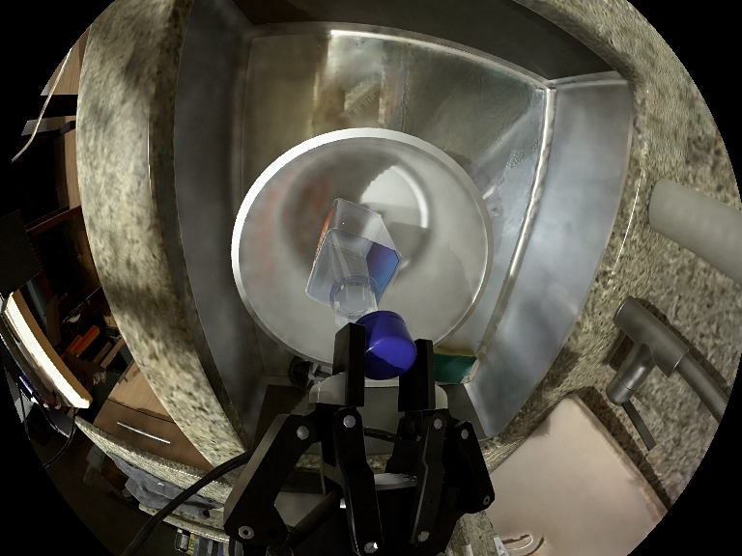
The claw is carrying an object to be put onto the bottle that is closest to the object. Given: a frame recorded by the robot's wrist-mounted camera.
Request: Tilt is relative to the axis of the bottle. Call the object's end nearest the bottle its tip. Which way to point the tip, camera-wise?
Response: Away from the camera.

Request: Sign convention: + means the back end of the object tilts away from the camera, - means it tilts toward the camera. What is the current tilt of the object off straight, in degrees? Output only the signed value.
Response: +3

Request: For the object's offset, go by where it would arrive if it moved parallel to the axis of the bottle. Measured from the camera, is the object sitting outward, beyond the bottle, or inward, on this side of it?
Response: Outward

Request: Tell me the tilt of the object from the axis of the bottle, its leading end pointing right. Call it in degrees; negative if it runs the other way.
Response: -6

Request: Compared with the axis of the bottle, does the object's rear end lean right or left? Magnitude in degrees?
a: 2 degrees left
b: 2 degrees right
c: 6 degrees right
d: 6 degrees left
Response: c

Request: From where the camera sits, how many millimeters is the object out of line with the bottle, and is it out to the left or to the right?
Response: 11.3 mm, to the right

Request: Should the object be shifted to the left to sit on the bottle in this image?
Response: Yes
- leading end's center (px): (378, 333)
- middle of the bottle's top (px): (355, 317)
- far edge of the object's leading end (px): (379, 353)
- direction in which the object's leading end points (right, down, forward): [-0.20, -0.49, 0.85]
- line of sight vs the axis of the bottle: 37 degrees

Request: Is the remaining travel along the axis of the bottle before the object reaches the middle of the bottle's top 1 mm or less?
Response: no
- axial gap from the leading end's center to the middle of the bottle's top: 11.2 mm
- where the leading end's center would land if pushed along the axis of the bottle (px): (376, 321)
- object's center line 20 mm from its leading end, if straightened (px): (382, 359)
